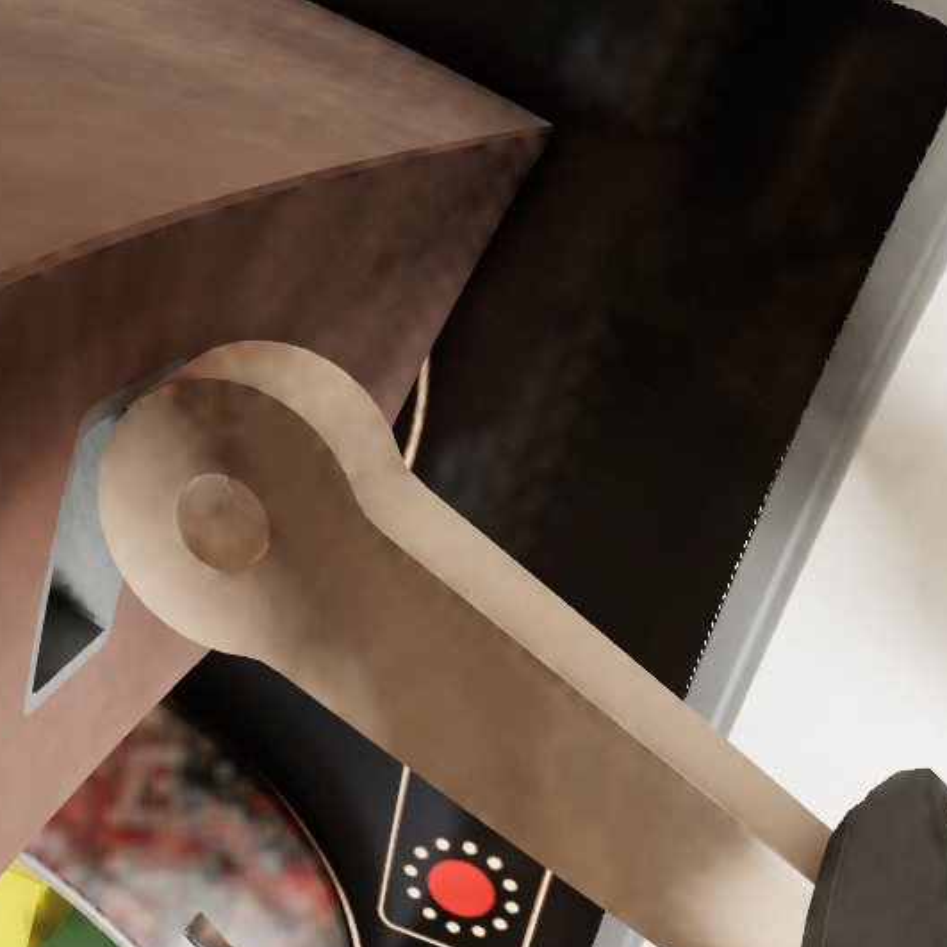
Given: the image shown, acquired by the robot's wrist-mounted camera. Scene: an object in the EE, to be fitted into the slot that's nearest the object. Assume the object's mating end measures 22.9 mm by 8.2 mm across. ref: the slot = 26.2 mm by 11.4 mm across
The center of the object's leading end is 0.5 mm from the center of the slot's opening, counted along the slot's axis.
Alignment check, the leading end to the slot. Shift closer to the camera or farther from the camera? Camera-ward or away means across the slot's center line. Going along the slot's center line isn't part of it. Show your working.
Leading end at (136, 414), slot at (95, 542)
Gap along the axis ≈ 0.5 mm
Pushed straight in, it lands at (131, 410)
Its miss has a component of 36.9 px closer to the camera
Scale that way ≈ 4.95 px/mm
Offset = 36.9 / 4.95 = 7.5 mm
Answer: Farther

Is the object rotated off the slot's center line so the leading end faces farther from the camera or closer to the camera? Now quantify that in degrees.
Closer, 10°

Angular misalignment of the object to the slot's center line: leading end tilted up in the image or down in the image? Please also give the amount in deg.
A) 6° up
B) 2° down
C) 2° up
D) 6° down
A

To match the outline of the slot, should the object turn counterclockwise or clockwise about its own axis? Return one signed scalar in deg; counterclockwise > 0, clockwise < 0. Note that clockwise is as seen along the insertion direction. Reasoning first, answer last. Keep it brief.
Across its leading end, its midline runs from (109, 468) to (167, 356)
Matched to the slot, that would run from (108, 468) to (168, 355)
So it's rolled about 1° counterclockwise
Answer: -1
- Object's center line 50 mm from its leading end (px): (634, 801)
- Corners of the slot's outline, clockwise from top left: (84, 431), (176, 379), (106, 629), (31, 698)
